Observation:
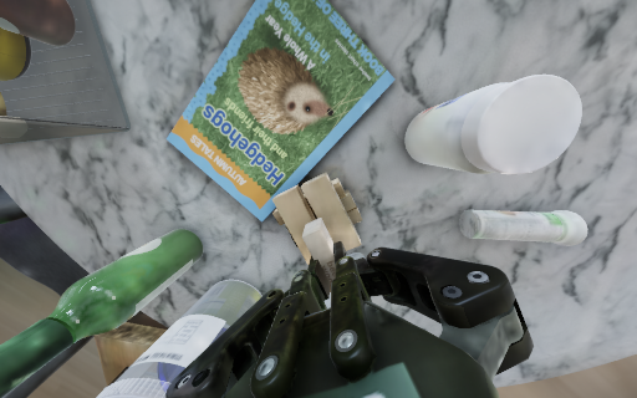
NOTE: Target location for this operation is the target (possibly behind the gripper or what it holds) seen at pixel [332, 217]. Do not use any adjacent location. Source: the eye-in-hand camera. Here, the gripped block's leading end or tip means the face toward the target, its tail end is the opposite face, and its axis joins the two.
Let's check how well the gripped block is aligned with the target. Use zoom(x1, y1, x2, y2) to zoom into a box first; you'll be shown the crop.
zoom(210, 100, 430, 320)
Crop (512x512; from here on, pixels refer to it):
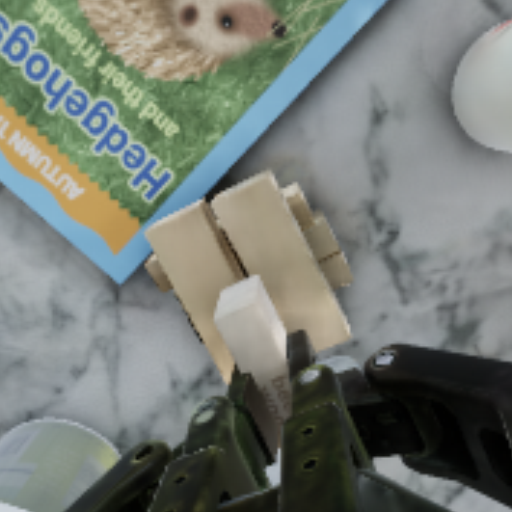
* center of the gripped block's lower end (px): (281, 367)
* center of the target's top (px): (283, 273)
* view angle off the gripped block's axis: 30°
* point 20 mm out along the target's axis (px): (282, 294)
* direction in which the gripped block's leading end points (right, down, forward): [0.05, -0.21, 0.98]
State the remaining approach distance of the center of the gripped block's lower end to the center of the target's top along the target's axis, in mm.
Can't tell exactly at this size: probably 9 to 27 mm. A closer look would help.
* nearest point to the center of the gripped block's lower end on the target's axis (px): (282, 290)
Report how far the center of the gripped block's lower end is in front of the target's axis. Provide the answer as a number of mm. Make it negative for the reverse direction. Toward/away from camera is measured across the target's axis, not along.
-31.3
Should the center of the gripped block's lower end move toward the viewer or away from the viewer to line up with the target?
toward
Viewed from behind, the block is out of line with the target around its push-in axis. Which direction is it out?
Clockwise
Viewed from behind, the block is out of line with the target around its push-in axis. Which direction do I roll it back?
Counterclockwise
